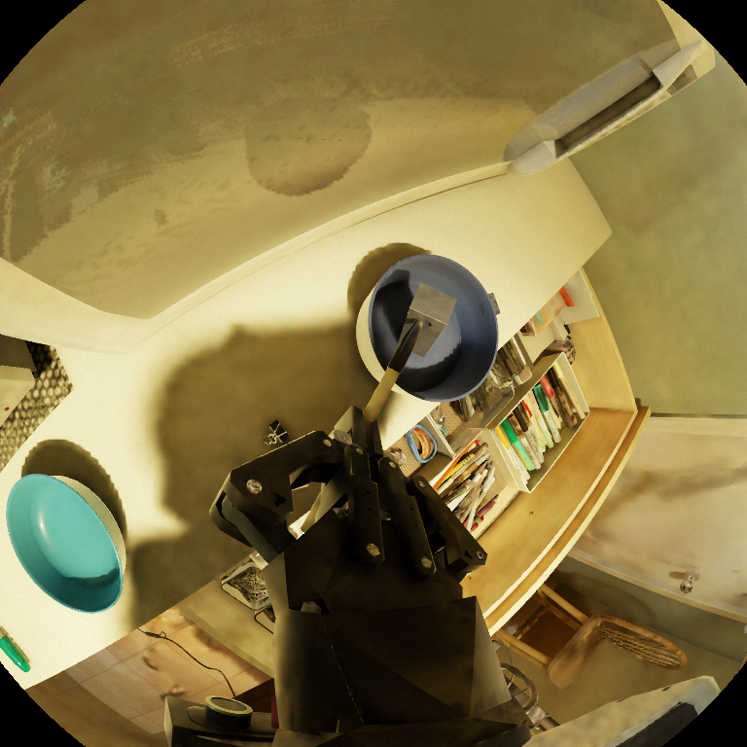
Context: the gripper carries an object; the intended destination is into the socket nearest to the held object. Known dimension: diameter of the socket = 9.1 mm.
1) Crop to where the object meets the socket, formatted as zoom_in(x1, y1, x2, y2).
zoom_in(370, 300, 470, 400)
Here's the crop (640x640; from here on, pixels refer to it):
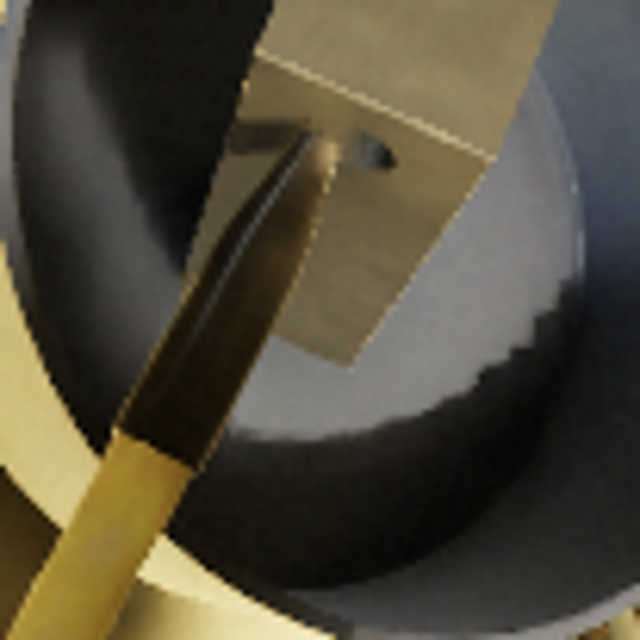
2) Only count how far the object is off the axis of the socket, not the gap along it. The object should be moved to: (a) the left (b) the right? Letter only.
b
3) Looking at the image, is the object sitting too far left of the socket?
Yes
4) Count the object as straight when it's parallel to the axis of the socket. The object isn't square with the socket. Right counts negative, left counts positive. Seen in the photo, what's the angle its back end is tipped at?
4°
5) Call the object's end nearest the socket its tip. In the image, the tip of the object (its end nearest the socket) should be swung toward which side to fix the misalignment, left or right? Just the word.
left
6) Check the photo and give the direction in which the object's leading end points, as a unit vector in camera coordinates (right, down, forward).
[0.47, -0.88, 0.07]
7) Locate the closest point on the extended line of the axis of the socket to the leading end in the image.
(345, 158)
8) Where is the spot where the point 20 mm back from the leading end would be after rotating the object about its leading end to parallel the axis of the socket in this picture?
(238, 322)
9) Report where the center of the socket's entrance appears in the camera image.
(351, 145)
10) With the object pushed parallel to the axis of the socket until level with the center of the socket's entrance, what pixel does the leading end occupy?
(326, 125)
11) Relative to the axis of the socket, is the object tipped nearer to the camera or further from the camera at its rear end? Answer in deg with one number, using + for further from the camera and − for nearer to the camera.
+7
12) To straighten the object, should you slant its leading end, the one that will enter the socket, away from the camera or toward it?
away
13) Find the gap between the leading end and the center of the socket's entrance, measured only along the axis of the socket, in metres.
0.0015
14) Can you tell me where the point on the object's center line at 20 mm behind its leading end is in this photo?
(224, 322)
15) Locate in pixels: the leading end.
(320, 138)
